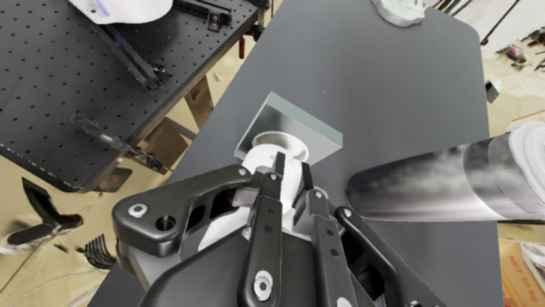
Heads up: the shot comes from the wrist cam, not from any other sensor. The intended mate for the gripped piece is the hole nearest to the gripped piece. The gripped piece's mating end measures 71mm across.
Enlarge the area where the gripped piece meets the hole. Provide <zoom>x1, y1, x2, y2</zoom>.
<zoom>210, 100, 340, 230</zoom>
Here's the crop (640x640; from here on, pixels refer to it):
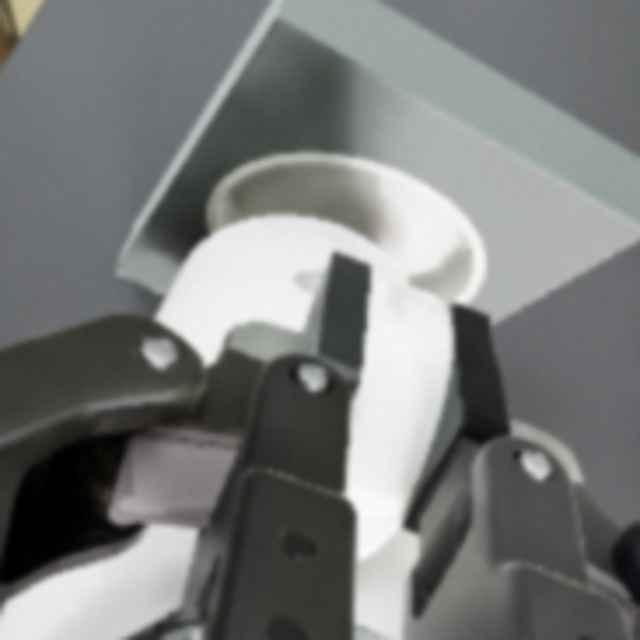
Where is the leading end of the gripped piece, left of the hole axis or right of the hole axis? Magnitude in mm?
Left, 7.6 mm
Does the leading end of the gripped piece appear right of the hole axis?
No
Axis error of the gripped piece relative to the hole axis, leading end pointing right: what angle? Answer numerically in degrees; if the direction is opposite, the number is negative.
-2
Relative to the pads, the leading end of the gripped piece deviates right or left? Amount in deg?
Can't tell exactly from this view: somewhere between 9 degrees left and 36 degrees right. A closer look or another angle would help.
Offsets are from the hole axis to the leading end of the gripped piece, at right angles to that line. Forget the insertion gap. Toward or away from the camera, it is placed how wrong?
Too far away from the camera
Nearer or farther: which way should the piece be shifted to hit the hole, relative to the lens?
Nearer
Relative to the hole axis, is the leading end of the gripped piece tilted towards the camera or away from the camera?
Away
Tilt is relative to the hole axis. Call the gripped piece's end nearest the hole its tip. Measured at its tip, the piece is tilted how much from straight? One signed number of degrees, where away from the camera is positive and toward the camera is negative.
+17°
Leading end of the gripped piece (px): (297, 311)
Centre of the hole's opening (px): (342, 250)
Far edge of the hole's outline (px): (323, 313)
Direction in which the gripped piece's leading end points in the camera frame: [0.15, -0.62, 0.77]
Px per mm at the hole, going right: 3.6
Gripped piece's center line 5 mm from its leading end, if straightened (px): (293, 326)
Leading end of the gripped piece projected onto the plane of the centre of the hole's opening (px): (309, 269)
